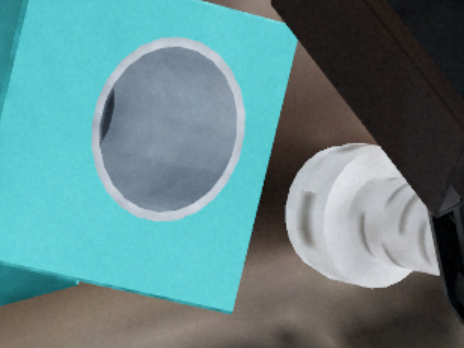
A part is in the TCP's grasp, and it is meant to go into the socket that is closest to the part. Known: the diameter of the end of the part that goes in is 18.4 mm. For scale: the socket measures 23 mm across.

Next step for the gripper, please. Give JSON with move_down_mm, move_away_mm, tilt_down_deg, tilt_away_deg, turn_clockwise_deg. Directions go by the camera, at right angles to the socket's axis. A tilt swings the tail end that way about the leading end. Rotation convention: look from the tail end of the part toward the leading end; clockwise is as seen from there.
{"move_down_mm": -5.5, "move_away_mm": -5.7, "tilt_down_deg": 1, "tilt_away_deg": 0, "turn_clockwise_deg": 0}
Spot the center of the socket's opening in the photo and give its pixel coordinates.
(169, 129)
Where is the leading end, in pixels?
(334, 208)
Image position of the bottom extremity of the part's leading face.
(321, 271)
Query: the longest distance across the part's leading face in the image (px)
127 px
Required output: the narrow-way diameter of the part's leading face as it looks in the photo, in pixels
101 px
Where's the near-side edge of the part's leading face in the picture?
(284, 197)
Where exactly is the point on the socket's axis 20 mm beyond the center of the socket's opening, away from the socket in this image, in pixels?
(252, 148)
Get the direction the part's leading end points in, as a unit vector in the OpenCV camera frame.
[-0.55, -0.13, 0.82]
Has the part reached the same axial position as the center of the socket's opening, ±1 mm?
No
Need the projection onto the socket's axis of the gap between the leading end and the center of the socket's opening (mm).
33.3 mm
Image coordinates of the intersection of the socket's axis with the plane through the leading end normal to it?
(310, 161)
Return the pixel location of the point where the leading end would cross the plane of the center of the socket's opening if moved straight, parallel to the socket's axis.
(192, 175)
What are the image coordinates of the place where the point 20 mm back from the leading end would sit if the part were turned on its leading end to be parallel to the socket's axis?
(426, 230)
